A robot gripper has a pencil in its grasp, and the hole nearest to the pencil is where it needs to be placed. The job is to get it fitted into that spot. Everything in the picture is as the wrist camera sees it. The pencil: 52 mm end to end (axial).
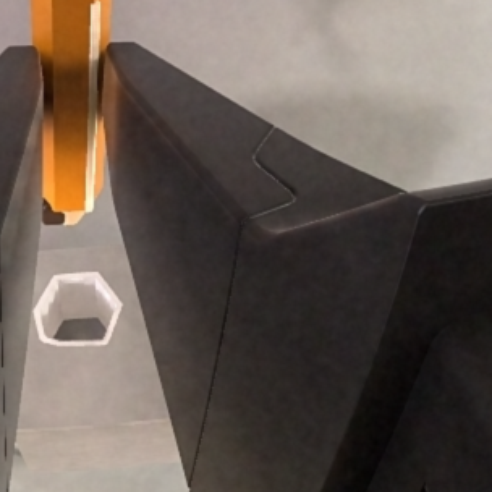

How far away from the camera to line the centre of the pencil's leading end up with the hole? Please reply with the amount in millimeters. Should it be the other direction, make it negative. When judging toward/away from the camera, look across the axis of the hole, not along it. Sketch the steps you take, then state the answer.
Leading end at (69, 226), hole at (77, 310)
Gap along the axis ≈ 15.5 mm
Pushed straight in, it lands at (73, 266)
Its miss has a component of 44.1 px away from the camera
Scale that way ≈ 5.1 px/mm
Offset = 44.1 / 5.1 = 8.6 mm
Answer: -8.6
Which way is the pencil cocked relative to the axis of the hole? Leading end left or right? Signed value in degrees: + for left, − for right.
4
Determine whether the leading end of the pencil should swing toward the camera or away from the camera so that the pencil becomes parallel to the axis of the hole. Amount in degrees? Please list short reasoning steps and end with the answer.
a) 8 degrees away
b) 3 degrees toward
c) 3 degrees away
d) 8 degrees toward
If it were straight, the pencil would be seen about 28° from end-on
It's seen about 36° from end-on
Its tail end leans 36 - 28 = 8° away from the camera, so its leading end points toward the camera
Answer: a
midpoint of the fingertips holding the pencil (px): (62, 81)
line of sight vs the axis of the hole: 22 degrees
